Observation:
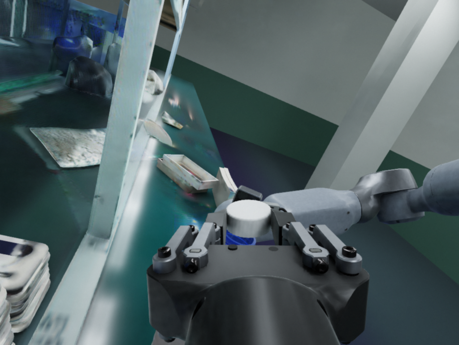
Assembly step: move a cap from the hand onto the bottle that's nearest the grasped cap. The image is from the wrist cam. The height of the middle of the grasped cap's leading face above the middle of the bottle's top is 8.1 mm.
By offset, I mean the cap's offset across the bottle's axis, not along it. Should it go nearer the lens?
Yes
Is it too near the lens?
No
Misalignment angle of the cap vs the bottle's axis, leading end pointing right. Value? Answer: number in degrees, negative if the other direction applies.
23
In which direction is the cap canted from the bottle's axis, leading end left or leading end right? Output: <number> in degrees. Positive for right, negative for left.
23
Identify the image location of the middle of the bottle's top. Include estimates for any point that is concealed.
(239, 233)
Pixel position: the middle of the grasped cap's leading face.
(248, 225)
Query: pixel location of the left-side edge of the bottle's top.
(222, 225)
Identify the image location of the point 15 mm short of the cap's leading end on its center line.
(248, 208)
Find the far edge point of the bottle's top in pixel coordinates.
(243, 226)
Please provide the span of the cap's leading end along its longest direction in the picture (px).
46 px
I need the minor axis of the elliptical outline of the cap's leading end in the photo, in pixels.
23 px
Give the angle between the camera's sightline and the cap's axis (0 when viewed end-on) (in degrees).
61°
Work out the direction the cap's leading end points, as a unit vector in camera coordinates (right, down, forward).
[0.02, 0.95, 0.32]
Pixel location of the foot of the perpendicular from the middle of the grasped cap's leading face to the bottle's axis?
(243, 225)
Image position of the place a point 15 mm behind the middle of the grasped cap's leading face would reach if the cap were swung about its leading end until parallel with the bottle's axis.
(256, 210)
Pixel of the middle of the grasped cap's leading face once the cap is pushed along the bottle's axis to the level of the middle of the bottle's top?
(244, 233)
